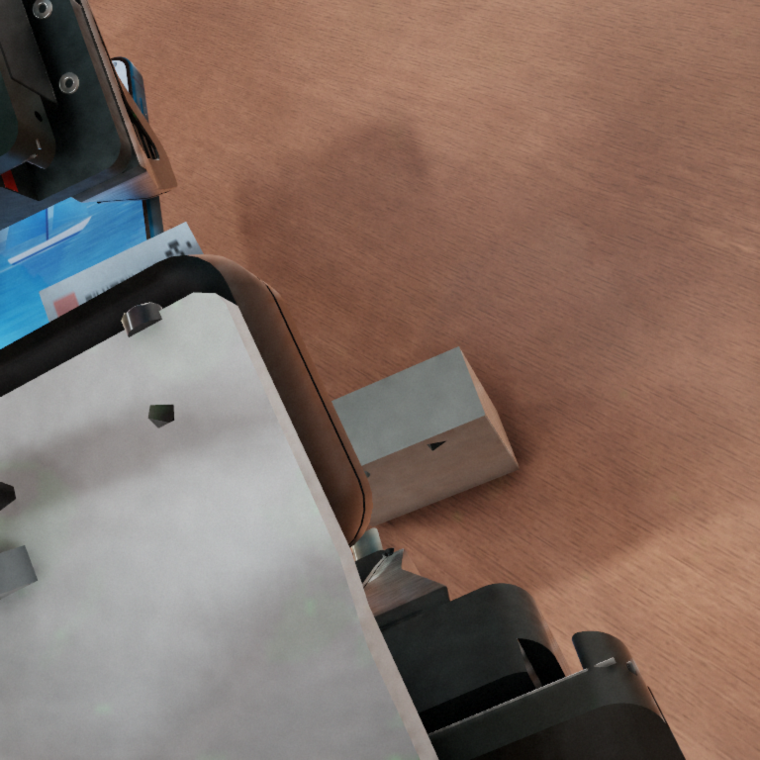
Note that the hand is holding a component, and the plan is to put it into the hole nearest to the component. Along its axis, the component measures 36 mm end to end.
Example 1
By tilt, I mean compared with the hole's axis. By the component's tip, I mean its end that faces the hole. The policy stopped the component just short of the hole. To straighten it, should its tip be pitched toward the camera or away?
Its tip should be pitched toward the camera.
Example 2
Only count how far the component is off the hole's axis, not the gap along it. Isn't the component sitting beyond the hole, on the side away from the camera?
Yes
